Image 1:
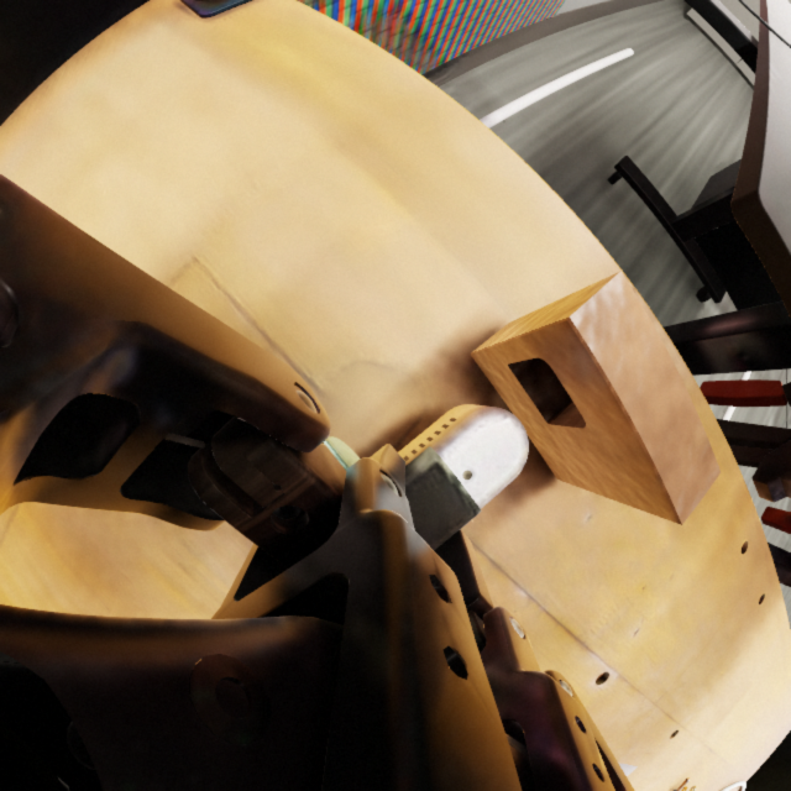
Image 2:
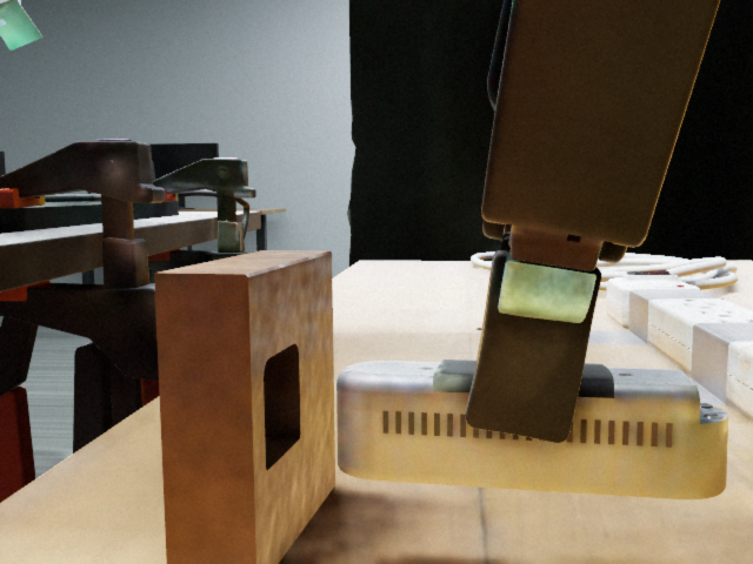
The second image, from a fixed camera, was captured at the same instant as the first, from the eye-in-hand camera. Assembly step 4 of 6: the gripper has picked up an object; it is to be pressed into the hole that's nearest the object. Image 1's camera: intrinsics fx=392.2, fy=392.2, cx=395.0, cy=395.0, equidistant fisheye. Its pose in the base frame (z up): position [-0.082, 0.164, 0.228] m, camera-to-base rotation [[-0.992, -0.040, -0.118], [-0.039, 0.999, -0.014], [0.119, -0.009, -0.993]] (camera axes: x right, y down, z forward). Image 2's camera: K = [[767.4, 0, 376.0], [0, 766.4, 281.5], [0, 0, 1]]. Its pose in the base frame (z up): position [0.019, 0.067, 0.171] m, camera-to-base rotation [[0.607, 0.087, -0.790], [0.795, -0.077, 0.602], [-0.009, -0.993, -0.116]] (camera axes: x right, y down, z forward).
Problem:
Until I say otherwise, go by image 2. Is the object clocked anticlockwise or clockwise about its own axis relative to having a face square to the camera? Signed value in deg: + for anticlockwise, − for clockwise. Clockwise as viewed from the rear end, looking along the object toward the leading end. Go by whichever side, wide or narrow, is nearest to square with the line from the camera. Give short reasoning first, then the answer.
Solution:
Across its leading end, its midline runs from (337, 368) to (339, 463)
Square to the camera, that would run from (341, 368) to (335, 465)
So it's rolled about 15° anticlockwise
Final answer: 15
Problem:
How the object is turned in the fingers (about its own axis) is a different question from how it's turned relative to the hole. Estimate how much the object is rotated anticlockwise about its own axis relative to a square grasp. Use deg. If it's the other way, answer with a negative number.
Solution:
-3
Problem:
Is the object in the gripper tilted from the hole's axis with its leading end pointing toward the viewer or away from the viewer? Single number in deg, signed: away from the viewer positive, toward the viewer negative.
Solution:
-1
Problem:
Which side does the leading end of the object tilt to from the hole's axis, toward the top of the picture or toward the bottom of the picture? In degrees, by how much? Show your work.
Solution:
Leading end at (338, 416)
50 mm back along its center line: (551, 425)
If it were straight, that would be at (551, 428)
The difference has a component of 2.4 px toward the top of the picture
At about 4.47 px/mm, that's 2.4 / 4.47 = 0.5 mm
Its rear end leans asin(0.5 / 50) = 1° that way, so its leading end points toward the bottom of the picture
Final answer: 1° down
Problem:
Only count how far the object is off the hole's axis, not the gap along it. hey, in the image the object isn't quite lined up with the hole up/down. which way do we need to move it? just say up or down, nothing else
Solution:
up
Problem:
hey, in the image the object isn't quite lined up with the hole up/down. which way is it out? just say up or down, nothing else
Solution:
down
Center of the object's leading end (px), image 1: (507, 419)
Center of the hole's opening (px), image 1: (546, 394)
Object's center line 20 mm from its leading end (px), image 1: (458, 463)
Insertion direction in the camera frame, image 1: [0.78, -0.61, 0.10]
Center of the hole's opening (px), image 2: (283, 402)
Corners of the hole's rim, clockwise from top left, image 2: (263, 362), (298, 340), (300, 438), (266, 472)
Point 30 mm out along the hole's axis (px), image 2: (403, 409)
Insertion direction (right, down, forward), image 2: [-0.98, -0.02, 0.22]
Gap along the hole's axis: 14.4 mm
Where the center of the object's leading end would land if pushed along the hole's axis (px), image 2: (281, 413)
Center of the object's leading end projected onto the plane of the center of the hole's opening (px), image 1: (540, 390)
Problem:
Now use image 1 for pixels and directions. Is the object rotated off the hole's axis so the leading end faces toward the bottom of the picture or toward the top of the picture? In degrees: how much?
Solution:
1° up
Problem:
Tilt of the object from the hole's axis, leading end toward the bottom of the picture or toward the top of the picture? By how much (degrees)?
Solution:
1° up
